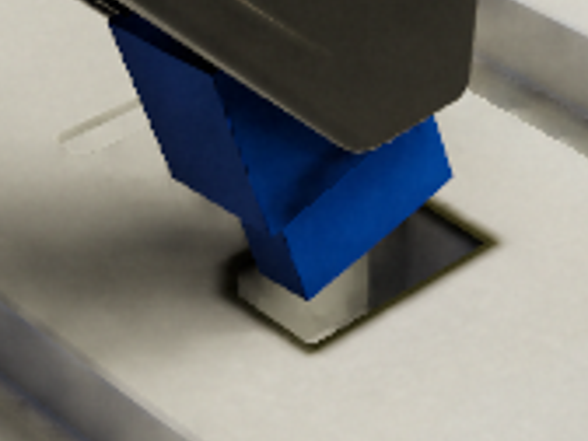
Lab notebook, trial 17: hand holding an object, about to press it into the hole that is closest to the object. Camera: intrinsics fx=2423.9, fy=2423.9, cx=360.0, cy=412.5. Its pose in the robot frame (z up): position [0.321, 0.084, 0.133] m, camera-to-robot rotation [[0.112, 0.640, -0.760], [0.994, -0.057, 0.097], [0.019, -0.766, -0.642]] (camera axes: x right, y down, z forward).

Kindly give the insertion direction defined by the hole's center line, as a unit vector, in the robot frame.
[0.00, 0.00, -1.00]
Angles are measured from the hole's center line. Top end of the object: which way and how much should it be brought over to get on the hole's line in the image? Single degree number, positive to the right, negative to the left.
15°
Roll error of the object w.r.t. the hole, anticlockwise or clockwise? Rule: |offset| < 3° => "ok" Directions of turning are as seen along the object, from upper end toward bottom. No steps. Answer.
ok
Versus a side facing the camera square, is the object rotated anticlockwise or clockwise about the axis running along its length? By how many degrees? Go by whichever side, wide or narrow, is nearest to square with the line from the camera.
anticlockwise, 32°
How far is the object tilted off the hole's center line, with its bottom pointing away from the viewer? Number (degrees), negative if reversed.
7
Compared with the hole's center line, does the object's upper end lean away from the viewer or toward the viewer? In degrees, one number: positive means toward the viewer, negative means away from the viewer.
7
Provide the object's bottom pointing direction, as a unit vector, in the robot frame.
[-0.10, 0.26, -0.96]
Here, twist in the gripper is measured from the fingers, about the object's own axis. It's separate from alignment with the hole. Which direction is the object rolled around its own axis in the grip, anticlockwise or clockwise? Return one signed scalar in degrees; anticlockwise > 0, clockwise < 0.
-2
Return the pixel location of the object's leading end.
(349, 220)
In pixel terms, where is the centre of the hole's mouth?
(351, 259)
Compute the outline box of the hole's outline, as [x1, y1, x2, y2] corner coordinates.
[237, 194, 477, 340]
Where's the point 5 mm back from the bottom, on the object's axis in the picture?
(334, 175)
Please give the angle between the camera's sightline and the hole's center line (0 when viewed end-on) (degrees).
54°
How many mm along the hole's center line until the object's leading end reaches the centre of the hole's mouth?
3.7 mm
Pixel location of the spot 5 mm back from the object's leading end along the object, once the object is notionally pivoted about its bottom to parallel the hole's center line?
(350, 169)
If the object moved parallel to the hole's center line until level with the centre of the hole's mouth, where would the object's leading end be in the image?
(348, 258)
